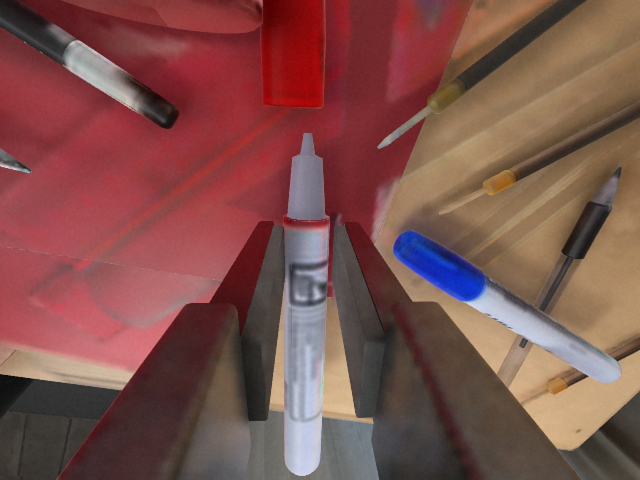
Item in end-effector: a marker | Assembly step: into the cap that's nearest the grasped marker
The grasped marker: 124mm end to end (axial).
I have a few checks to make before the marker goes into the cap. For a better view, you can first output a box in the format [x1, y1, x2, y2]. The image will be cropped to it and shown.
[210, 80, 380, 250]
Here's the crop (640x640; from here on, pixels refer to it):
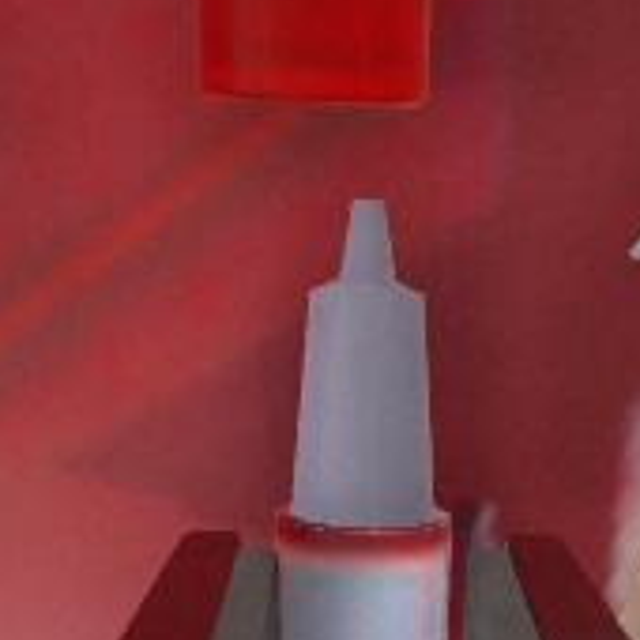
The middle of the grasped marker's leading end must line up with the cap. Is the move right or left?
Left
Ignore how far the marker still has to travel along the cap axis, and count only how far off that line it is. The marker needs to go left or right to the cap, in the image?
Left
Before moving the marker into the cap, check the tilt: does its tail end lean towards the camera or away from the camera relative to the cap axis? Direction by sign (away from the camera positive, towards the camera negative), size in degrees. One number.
-9
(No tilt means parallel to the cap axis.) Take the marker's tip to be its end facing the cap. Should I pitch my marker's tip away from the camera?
No.
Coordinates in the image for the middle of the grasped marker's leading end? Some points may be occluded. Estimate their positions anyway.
(369, 200)
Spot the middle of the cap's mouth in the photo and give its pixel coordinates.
(313, 101)
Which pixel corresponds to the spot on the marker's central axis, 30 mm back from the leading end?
(358, 579)
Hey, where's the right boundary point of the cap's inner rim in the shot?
(409, 106)
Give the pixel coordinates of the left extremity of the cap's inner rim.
(215, 96)
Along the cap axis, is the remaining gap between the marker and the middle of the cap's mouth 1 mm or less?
No
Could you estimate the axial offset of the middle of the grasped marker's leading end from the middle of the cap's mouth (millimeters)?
6.8 mm
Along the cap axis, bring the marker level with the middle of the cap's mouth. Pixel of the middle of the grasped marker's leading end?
(372, 103)
